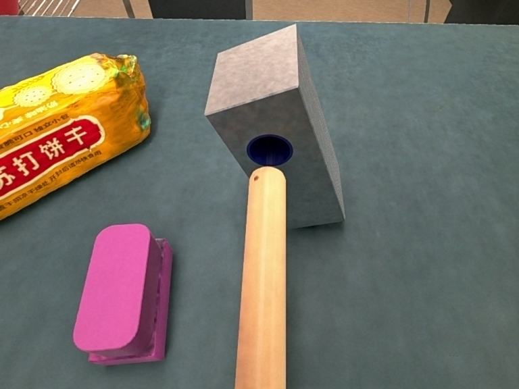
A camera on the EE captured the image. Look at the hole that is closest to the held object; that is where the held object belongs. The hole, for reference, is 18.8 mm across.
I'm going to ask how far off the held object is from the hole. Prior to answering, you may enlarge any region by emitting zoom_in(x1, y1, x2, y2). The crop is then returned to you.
zoom_in(160, 80, 380, 300)
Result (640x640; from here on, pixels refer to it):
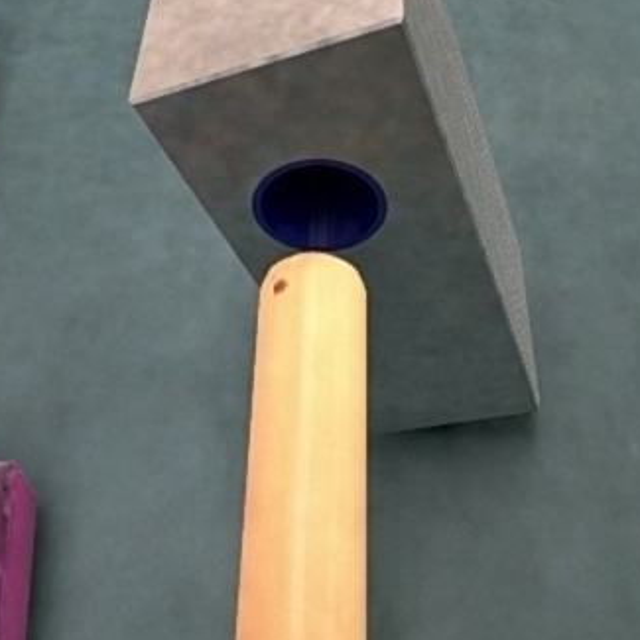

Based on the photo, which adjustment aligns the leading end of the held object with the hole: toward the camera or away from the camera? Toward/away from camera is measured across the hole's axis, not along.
Away

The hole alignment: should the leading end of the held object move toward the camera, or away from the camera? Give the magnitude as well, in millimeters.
Away, 5.3 mm

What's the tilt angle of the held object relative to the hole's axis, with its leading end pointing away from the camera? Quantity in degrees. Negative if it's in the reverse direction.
-5.4

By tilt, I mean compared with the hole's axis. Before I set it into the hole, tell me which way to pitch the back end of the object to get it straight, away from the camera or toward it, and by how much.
Toward the camera by 5.4°

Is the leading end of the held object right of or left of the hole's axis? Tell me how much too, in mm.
Left, 0.4 mm

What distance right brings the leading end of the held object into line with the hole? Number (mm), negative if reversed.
0.4
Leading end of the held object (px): (314, 266)
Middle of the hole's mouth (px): (319, 208)
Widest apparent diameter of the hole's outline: 118 px
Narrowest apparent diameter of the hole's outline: 81 px
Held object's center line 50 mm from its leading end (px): (301, 623)
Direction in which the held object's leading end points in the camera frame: [0.04, -0.87, 0.49]
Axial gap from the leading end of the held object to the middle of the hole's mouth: 16.2 mm
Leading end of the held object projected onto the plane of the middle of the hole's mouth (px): (317, 184)
